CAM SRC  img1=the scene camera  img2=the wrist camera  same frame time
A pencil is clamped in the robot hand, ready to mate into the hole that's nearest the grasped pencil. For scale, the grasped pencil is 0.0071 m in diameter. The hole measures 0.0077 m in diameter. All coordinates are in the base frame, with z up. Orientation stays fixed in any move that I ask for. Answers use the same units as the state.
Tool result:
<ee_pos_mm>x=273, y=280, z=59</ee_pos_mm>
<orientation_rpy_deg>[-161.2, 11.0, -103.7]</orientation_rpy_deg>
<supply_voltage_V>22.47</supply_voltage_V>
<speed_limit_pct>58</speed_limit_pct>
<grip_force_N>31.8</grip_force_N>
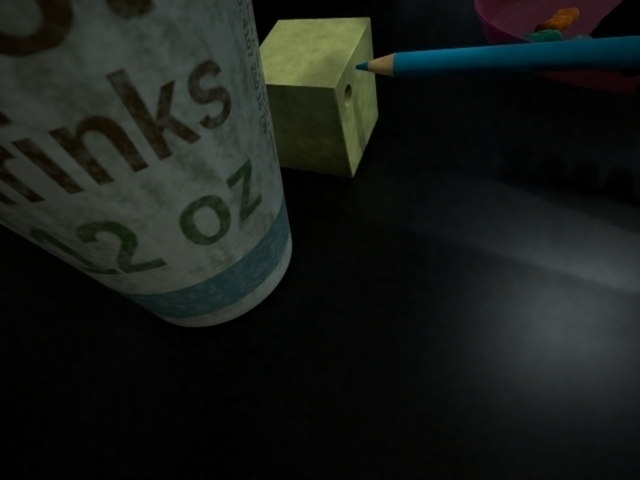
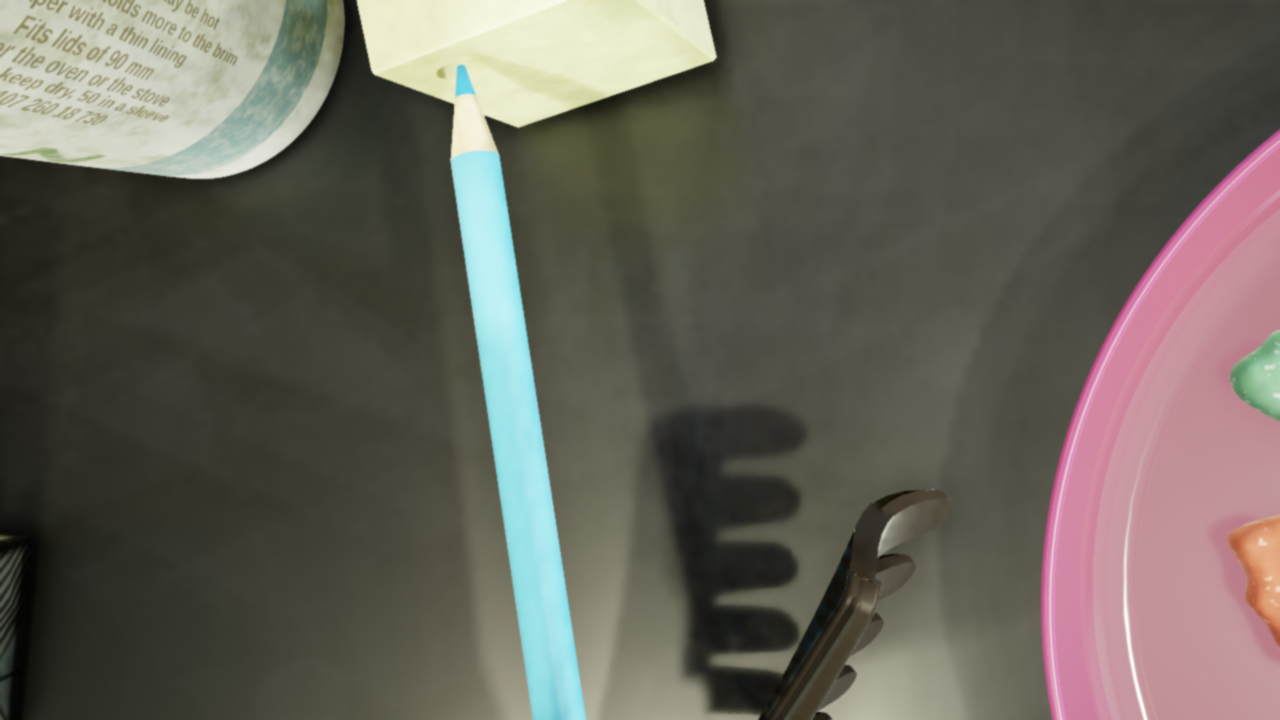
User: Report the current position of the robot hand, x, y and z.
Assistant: x=273, y=280, z=59
